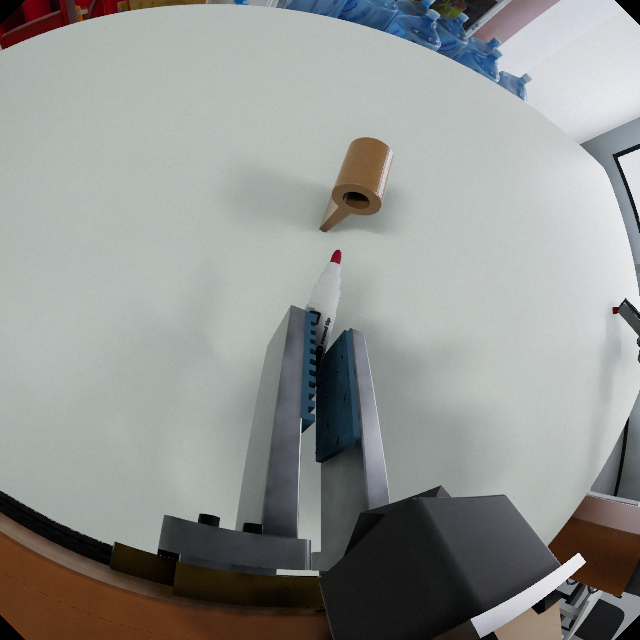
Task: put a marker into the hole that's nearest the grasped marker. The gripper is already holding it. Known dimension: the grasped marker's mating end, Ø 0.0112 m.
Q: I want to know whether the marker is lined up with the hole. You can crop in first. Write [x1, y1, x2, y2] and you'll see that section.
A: [250, 170, 440, 360]
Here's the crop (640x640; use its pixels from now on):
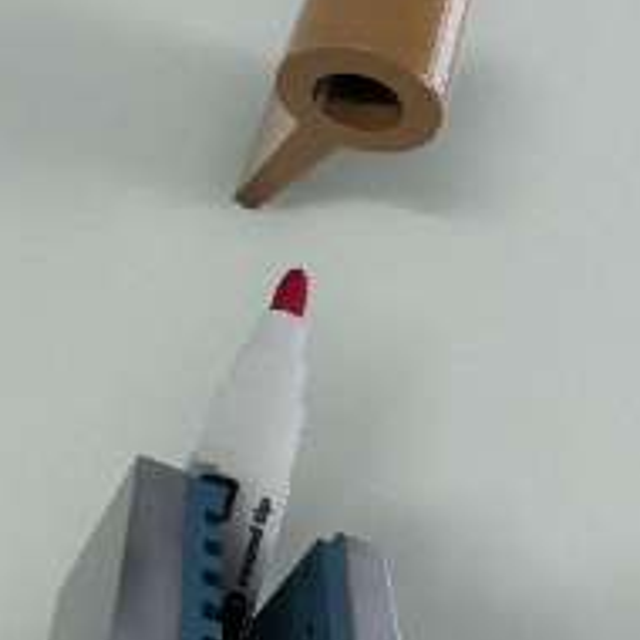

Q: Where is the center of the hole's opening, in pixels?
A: (357, 103)

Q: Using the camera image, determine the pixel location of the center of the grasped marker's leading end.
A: (299, 269)

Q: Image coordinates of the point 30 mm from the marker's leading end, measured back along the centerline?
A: (231, 496)

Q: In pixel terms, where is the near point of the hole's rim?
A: (366, 76)

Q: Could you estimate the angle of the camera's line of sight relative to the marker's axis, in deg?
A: 63 deg

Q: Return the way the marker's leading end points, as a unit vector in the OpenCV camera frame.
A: [0.28, -0.93, 0.23]

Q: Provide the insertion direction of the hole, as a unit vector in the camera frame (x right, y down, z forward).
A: [0.29, -0.93, 0.20]

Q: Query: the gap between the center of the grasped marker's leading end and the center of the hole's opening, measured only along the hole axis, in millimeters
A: 28.0 mm

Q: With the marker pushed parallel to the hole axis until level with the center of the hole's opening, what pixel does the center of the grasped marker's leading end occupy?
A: (354, 94)

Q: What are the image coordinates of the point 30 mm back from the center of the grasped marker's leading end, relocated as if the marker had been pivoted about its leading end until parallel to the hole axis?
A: (228, 496)
